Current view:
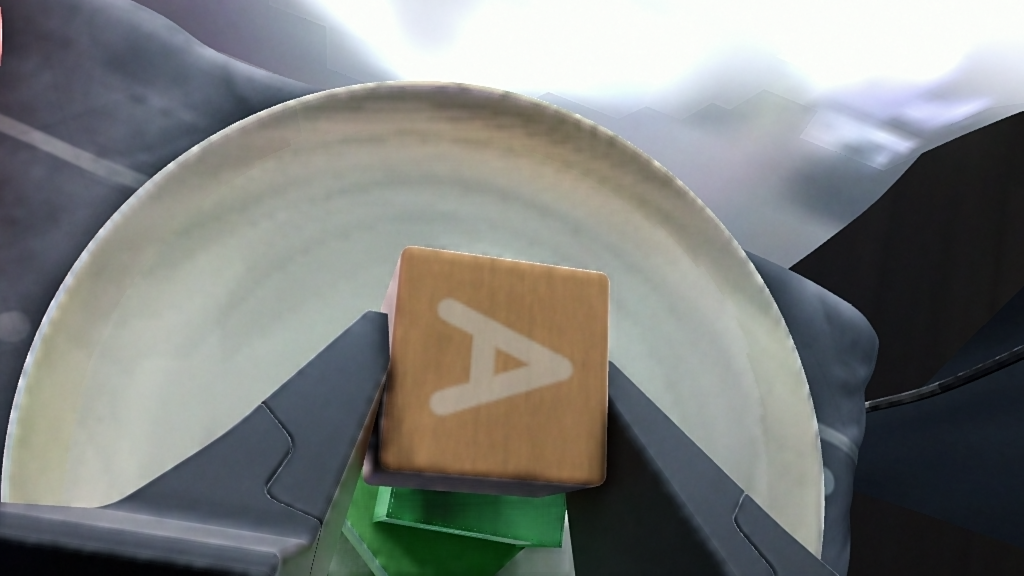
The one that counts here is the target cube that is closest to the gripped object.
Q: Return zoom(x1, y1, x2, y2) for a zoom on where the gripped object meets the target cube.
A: zoom(240, 156, 660, 576)
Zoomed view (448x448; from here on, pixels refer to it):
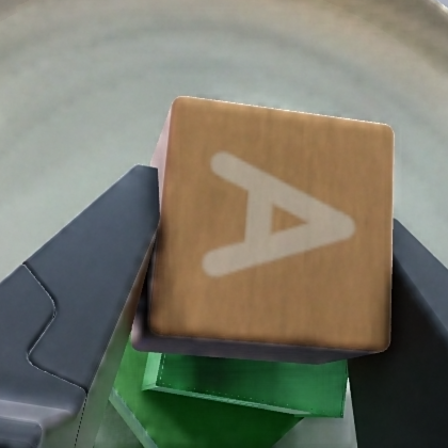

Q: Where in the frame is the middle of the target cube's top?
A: (266, 305)

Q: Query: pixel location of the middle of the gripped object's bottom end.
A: (236, 260)

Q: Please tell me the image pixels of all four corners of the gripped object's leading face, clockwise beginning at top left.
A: (150, 156), (331, 179), (324, 366), (128, 351)

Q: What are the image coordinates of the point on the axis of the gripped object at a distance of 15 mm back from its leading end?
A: (257, 241)

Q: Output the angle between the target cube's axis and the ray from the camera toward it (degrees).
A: 14

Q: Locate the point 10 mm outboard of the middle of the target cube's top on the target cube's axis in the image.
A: (281, 297)

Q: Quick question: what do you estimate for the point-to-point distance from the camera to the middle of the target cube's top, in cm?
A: 14.5 cm

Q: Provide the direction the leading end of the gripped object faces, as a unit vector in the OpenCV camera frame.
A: [-0.25, 0.29, 0.92]

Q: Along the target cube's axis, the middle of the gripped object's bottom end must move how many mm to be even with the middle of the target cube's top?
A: Hard to tell when looking along the axis: probably 2 to 17 mm. A side view would help.

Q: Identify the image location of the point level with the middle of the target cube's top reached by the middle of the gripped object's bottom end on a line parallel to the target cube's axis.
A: (223, 271)

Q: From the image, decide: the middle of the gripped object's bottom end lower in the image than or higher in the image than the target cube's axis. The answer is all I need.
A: higher

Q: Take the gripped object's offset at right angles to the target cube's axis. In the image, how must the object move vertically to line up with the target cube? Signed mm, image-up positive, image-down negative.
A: -5 mm

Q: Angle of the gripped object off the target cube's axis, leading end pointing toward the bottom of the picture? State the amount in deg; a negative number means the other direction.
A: 0

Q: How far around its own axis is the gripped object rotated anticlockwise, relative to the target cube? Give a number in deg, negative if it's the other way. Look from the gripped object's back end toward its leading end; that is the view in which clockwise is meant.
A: 6

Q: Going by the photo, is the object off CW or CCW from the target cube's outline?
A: It's off 6° CCW.

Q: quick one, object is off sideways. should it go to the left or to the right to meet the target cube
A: to the right

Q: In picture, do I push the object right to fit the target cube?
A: Yes

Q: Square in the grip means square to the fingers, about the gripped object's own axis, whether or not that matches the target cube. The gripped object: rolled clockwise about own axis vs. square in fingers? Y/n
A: no
